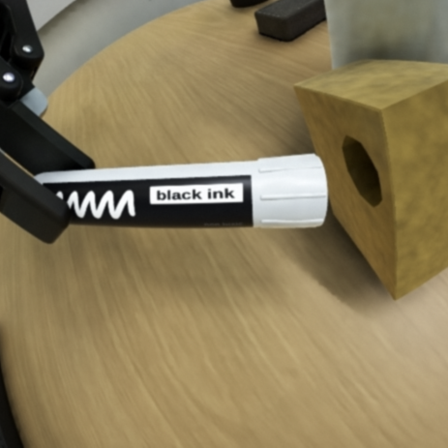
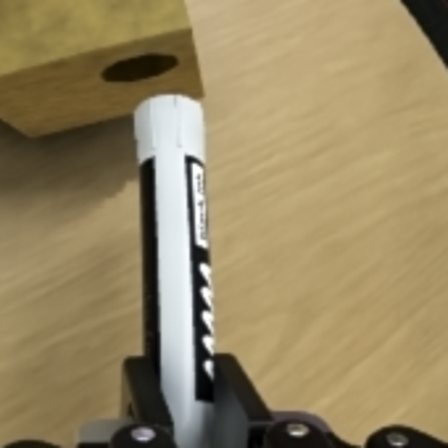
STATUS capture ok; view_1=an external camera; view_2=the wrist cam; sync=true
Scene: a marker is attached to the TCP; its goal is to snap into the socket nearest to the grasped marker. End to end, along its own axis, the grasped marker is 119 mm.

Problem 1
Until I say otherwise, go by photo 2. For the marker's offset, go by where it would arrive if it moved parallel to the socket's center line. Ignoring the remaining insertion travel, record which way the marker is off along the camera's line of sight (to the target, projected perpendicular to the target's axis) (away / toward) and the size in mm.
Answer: Toward, 4 mm

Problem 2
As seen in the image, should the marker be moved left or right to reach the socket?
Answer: Left

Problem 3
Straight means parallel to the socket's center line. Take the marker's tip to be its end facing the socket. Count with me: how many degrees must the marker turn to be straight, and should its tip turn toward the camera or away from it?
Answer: 19.3 degrees, toward the camera.

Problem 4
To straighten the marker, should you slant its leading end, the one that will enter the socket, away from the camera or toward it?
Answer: toward

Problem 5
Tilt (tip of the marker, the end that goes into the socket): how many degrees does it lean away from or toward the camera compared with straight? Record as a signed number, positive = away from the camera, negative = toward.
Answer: 19.3°

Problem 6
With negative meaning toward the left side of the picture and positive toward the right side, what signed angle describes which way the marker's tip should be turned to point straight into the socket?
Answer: -8.1°

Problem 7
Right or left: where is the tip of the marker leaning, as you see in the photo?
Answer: right

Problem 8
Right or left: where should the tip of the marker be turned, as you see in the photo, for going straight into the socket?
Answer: left
